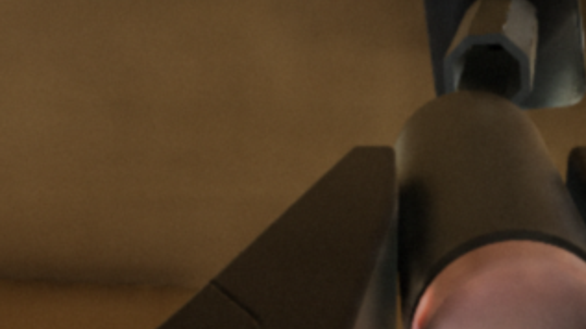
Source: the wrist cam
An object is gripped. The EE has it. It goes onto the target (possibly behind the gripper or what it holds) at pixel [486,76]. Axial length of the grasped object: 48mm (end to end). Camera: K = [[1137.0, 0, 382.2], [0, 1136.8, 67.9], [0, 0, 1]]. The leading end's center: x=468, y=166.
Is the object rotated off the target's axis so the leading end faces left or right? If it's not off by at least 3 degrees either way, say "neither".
left

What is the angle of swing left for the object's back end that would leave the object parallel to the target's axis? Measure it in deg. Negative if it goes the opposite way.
9

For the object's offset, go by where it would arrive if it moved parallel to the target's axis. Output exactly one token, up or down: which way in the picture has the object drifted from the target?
down

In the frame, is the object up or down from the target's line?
It's down from the line in the frame.

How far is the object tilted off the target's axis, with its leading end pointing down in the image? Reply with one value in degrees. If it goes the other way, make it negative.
1

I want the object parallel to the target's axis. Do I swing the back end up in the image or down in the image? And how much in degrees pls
down, 1 degree

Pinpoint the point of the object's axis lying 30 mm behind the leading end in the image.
x=497, y=270

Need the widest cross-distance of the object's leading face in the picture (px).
156 px

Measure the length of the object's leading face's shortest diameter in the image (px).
149 px

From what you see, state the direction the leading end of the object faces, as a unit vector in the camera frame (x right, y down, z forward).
[-0.01, -0.21, 0.98]

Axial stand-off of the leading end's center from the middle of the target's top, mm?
Can't tell exactly from nearly end-on: probably 33 to 50 mm. A look from the side would help.

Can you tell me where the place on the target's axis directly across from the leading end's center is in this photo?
x=465, y=153

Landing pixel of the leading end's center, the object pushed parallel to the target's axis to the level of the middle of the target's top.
x=489, y=87

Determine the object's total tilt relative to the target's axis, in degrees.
9 degrees
